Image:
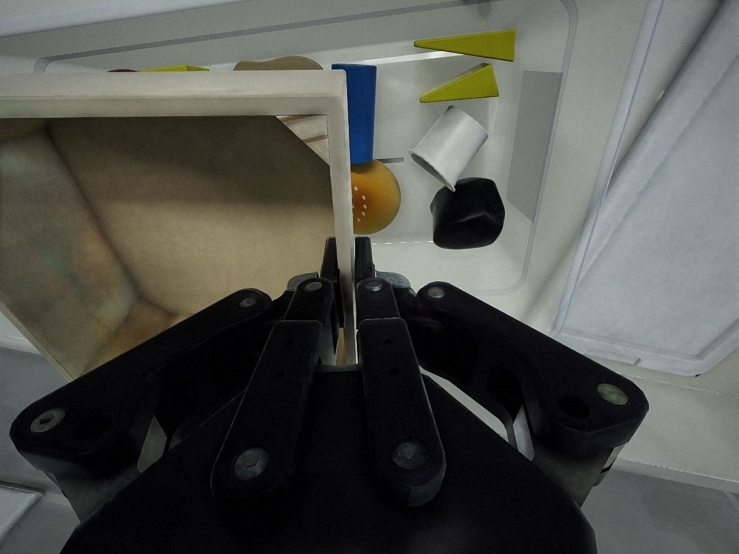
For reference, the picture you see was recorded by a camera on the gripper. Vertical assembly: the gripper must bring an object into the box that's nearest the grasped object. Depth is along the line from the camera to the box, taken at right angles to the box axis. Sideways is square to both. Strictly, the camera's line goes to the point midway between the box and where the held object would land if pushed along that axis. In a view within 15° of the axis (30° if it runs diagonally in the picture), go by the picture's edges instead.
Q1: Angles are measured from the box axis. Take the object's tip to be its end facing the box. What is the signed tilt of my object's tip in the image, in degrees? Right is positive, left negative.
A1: -8.3°
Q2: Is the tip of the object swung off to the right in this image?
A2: No.
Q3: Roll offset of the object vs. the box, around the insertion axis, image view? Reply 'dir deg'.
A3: cw 5.5
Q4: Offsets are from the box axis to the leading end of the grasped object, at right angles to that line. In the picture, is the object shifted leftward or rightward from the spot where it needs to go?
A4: It's shifted leftward.
